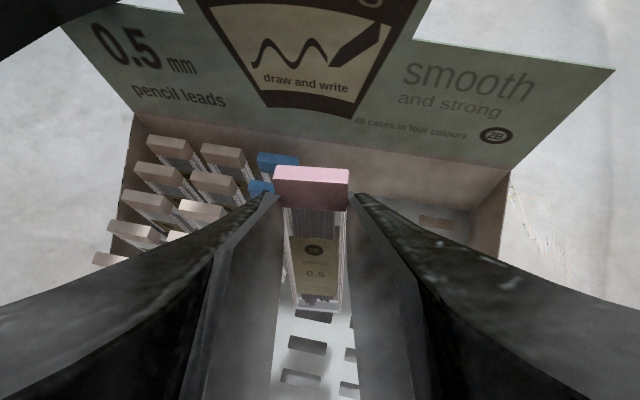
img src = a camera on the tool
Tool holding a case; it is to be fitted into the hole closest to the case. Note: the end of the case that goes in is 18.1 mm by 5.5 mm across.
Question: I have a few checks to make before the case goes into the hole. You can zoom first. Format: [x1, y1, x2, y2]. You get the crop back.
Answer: [230, 210, 400, 380]
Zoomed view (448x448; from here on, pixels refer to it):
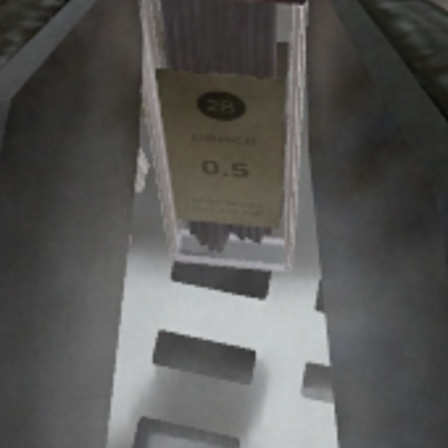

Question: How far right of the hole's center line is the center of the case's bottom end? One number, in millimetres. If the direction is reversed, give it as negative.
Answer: 3

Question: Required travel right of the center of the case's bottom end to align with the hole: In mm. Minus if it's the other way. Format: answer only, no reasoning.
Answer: -3

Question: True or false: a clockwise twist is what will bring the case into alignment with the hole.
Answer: True

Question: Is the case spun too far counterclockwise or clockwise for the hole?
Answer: Counterclockwise

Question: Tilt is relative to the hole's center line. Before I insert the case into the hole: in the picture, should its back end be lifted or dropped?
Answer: Dropped

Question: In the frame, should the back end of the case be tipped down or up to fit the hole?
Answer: down
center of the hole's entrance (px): (220, 274)
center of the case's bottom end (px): (232, 251)
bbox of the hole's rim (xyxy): [168, 247, 272, 301]
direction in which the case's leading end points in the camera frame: [0.02, 0.65, 0.76]

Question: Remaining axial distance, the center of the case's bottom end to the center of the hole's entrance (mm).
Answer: Can't tell exactly when looking along the axis: roughly 21 to 41 mm. A side view would help.
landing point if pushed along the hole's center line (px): (239, 275)
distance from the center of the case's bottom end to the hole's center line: 3 mm
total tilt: 17°
